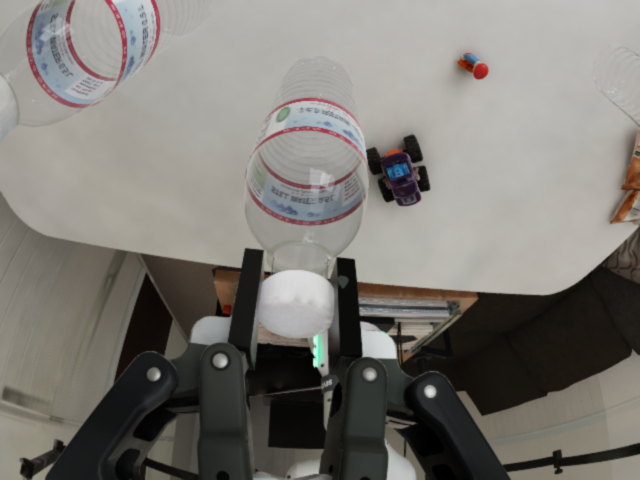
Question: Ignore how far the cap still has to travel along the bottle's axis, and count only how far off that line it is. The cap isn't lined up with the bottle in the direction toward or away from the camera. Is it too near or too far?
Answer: Too near
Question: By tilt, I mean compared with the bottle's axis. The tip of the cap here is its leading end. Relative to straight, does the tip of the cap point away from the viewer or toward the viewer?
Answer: away
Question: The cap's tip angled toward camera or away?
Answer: away
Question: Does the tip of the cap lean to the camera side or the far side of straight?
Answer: It leans to the far side, by 10°.
